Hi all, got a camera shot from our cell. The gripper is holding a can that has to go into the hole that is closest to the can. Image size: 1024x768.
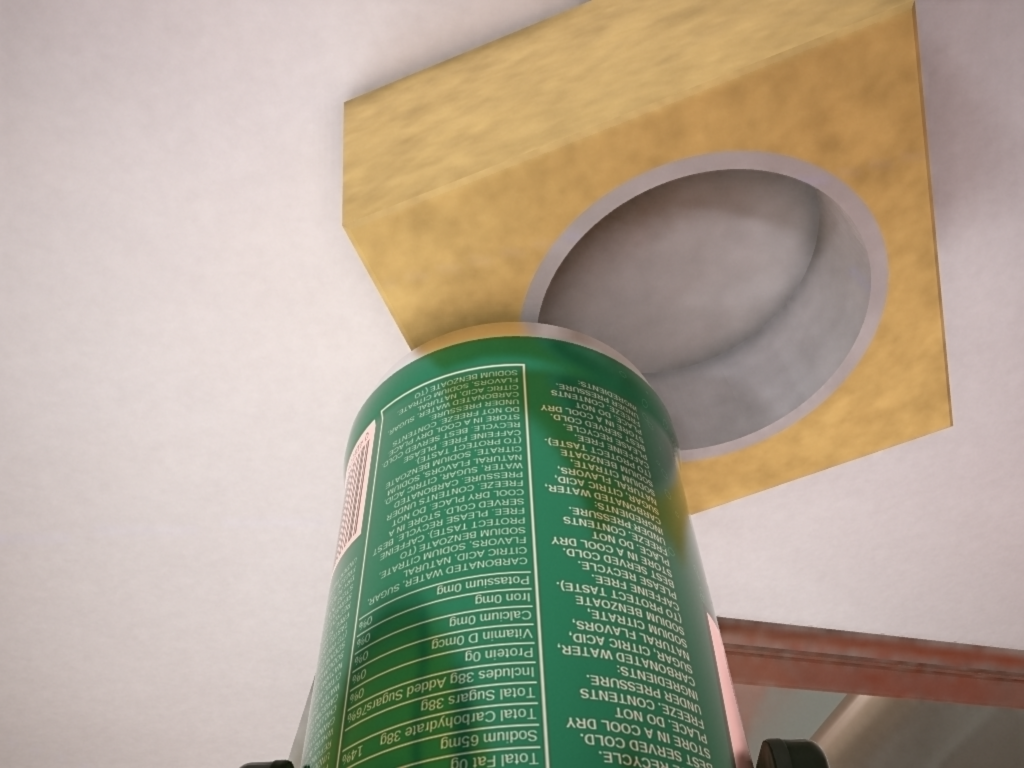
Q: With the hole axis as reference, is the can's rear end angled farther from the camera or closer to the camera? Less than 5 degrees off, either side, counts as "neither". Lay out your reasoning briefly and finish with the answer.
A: Leading end at [511, 440]
50 mm back along its center line: [521, 704]
If it were straight, that would be at [559, 694]
The difference has a component of 1.2 px farther from the camera
At about 4.5 px/mm, that's 1.2 / 4.5 = 0.3 mm
Its rear end leans asin(0.3 / 50) = 0° that way
Answer: neither

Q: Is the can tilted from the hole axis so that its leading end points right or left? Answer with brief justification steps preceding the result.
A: Leading end at [511, 440]
50 mm back along its center line: [521, 704]
If it were straight, that would be at [559, 694]
The difference has a component of 39.8 px left
At about 7.55 px/mm, that's 39.8 / 7.55 = 5.3 mm
Its rear end leans asin(5.3 / 50) = 6° that way, so its leading end points right
Answer: Right

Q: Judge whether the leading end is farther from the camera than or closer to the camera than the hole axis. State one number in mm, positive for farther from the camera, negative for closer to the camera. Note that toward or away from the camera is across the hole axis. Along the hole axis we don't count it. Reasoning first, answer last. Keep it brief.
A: Leading end at [511, 440], hole at [704, 324]
Gap along the axis ≈ 3.2 mm
Pushed straight in, it lands at [509, 427]
Its miss has a component of 38.6 px farther from the camera
Scale that way ≈ 4.54 px/mm
Offset = 38.6 / 4.54 = 8.5 mm
Answer: +8.5

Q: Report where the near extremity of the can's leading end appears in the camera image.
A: [462, 325]

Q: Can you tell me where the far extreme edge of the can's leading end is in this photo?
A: [552, 534]

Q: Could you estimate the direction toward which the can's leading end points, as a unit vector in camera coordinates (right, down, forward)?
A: [-0.03, -0.65, 0.76]
